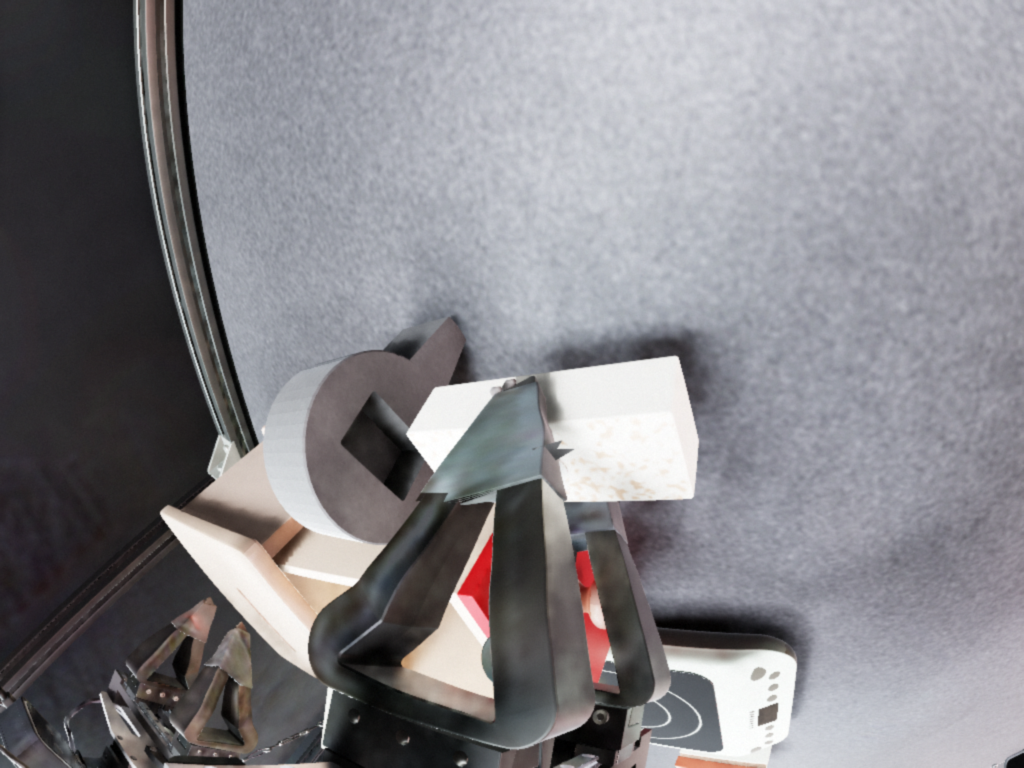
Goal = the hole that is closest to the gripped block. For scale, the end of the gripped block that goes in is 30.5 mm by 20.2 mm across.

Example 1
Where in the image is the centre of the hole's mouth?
[388, 447]
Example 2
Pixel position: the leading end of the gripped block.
[444, 444]
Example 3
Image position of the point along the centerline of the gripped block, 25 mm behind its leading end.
[515, 441]
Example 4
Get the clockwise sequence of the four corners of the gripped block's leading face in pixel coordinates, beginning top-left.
[434, 386], [477, 453], [455, 501], [404, 434]
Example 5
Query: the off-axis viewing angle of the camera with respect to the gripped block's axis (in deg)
52
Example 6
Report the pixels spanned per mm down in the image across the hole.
2.9
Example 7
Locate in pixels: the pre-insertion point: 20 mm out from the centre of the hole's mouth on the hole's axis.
[428, 445]
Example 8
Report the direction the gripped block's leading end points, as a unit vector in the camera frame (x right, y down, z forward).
[-0.86, 0.11, 0.50]
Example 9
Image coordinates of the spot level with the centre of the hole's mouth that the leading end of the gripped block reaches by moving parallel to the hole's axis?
[389, 447]
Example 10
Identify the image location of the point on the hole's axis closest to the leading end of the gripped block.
[443, 444]
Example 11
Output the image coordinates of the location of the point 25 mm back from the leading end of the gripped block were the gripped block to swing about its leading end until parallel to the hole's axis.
[510, 441]
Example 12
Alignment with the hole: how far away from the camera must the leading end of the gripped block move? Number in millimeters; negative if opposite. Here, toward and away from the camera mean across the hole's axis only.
-0.6
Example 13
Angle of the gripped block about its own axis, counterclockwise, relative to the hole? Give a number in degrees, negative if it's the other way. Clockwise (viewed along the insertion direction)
-5
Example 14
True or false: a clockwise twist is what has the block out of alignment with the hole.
True
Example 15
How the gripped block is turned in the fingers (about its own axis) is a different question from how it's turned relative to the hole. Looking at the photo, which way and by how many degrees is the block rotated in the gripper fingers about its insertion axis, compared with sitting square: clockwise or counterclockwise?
clockwise, 21°
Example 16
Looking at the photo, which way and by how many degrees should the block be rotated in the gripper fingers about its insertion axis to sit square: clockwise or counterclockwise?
counterclockwise, 21°
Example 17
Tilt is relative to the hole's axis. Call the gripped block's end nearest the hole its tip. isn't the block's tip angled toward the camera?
yes
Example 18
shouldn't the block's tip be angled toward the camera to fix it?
no
